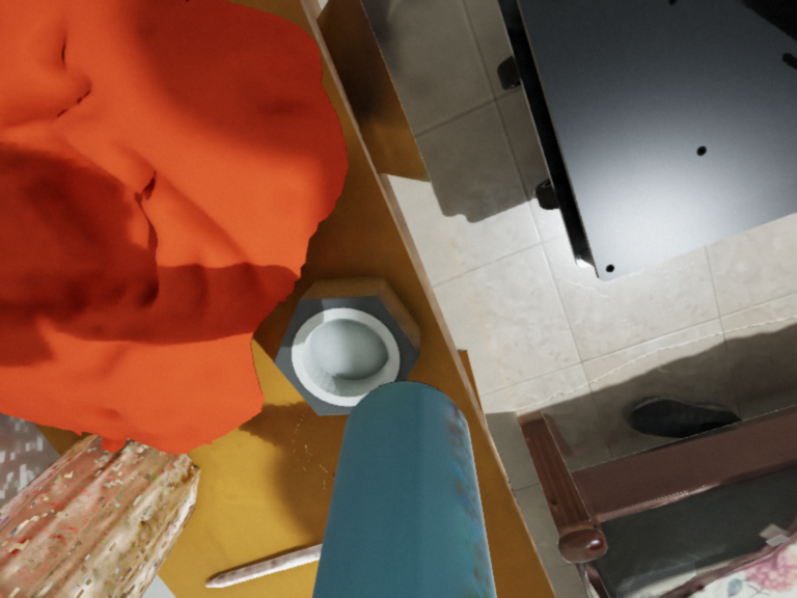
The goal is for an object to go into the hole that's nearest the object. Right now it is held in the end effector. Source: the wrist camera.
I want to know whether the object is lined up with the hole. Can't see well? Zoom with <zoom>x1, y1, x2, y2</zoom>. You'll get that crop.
<zoom>170, 158, 610, 598</zoom>
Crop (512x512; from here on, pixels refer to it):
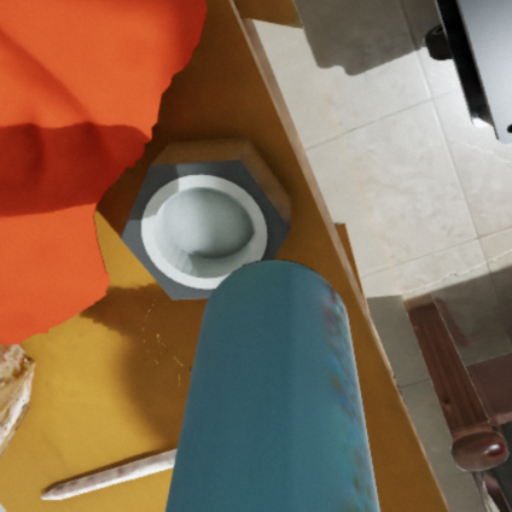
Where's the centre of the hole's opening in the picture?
(204, 234)
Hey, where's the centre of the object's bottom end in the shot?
(275, 308)
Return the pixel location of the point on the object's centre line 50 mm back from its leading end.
(272, 471)
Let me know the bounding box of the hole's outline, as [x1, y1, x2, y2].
[153, 187, 254, 278]
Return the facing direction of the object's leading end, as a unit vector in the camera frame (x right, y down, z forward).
[0.03, -0.42, 0.91]
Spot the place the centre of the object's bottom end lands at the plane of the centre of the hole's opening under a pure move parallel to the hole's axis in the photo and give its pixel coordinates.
(279, 210)
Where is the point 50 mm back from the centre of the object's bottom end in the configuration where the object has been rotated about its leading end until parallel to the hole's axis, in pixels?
(269, 453)
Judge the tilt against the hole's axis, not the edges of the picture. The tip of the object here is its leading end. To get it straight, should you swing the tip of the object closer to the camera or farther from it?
farther
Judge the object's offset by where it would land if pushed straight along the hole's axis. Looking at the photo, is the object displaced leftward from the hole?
No
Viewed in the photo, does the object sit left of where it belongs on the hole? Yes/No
No
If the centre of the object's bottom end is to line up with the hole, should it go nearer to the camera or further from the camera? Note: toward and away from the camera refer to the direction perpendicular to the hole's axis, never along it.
Further
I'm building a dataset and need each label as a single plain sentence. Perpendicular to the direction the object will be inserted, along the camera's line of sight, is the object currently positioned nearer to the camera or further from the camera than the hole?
It is positioned nearer to the camera.
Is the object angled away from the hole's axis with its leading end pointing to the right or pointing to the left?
Left
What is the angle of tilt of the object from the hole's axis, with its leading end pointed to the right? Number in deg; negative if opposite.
-2
